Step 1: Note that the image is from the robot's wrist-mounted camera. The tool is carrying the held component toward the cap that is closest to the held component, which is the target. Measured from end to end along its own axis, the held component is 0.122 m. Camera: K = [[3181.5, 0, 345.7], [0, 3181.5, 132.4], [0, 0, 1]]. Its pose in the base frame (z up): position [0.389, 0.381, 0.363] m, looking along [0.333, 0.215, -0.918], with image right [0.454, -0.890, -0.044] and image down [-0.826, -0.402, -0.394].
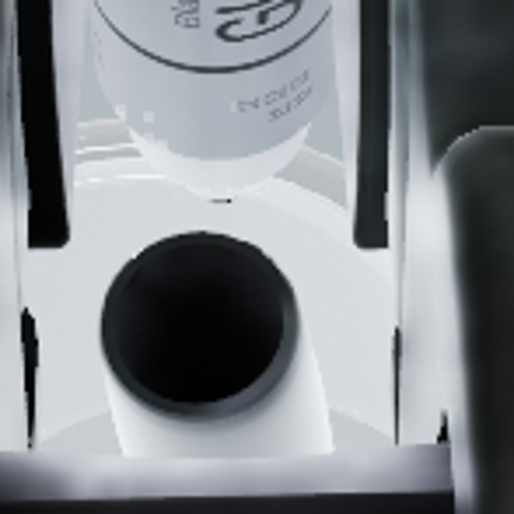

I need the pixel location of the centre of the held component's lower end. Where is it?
(221, 193)

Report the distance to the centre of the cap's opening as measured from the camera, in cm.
25.1 cm

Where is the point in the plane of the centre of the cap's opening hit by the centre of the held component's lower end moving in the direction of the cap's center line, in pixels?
(249, 326)

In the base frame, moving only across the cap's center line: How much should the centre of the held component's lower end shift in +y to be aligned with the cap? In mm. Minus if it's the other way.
4

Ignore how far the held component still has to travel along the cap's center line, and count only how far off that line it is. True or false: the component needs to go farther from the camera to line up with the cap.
True

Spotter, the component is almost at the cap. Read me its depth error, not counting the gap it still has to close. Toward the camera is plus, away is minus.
+1 mm

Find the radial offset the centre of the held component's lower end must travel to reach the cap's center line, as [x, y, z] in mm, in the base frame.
[-1.5, 3.7, 0.0]

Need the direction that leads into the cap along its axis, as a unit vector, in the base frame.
[0.00, 0.00, -1.00]

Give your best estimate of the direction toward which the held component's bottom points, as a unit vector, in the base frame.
[-0.04, 0.06, -1.00]
